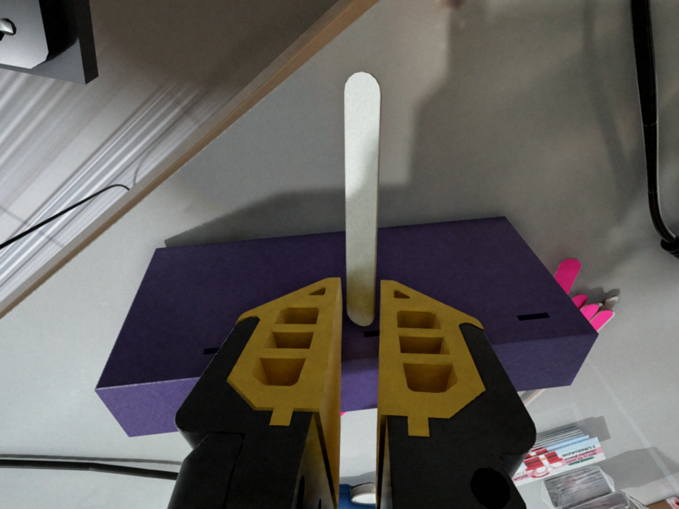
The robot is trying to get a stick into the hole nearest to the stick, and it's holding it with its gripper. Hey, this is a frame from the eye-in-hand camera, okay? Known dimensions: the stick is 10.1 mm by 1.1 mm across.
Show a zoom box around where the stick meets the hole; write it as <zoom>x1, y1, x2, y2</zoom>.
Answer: <zoom>300, 240, 410, 350</zoom>
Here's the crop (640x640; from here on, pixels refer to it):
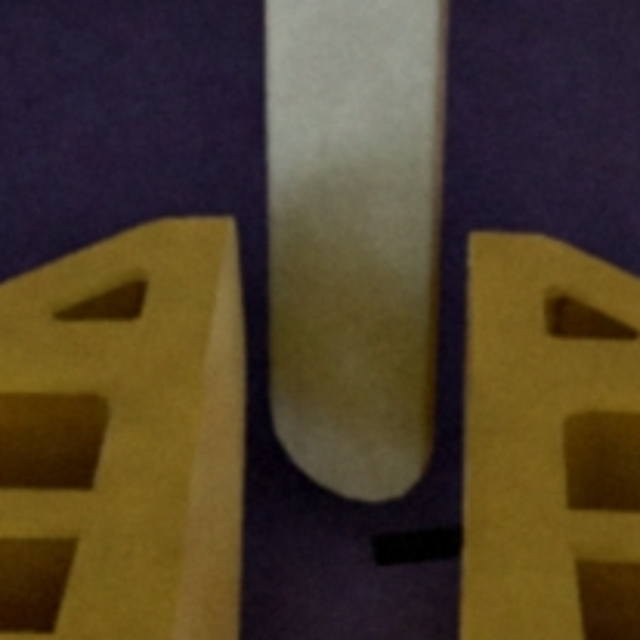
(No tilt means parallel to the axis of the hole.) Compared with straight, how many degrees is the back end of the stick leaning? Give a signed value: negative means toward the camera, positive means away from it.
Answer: +7.9°
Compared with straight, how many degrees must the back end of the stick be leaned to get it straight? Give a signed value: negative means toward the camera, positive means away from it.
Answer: -7.9°
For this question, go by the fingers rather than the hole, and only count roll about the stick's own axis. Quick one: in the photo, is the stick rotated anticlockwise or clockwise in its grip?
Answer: It's rotated clockwise in its grip.
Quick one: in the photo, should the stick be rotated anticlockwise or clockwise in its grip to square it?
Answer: It should be rotated anticlockwise in its grip.
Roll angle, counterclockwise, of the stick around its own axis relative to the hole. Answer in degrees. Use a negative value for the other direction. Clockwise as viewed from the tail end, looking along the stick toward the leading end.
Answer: -33.7
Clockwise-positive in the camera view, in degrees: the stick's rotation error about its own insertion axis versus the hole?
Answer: 33.7°
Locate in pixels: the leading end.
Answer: [350, 491]
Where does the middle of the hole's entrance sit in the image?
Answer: [466, 540]
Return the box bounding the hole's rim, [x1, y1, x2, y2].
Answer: [370, 515, 563, 566]
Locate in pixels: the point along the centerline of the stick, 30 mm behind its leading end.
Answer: [354, 60]
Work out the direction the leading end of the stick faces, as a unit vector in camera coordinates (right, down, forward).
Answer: [0.02, 0.86, 0.51]
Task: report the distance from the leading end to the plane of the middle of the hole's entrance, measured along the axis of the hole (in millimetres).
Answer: 4 mm
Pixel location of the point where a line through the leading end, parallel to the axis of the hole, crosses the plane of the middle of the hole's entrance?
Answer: [350, 534]
